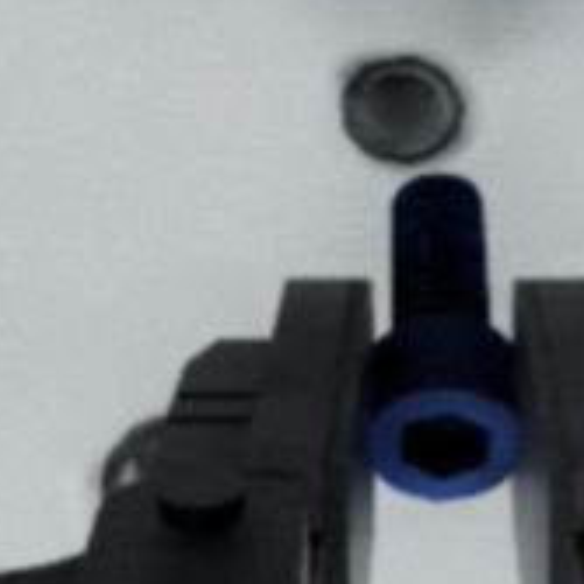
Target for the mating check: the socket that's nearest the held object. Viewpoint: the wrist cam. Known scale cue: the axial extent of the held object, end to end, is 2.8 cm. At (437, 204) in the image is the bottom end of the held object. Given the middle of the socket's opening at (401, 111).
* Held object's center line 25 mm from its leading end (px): (444, 417)
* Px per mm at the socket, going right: 10.5
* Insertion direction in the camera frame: [0.00, -0.38, 0.93]
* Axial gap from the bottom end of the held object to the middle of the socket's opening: 15 mm
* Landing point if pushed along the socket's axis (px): (436, 126)
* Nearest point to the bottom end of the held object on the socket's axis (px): (399, 187)
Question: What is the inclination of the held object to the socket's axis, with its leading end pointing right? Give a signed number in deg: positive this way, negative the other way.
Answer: -1
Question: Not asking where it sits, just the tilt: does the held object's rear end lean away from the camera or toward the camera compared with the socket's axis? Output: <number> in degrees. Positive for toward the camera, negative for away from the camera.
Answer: -12
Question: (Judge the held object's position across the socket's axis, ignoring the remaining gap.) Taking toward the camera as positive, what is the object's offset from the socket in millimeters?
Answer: -2 mm
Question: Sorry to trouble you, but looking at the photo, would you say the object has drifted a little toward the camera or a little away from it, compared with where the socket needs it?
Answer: away
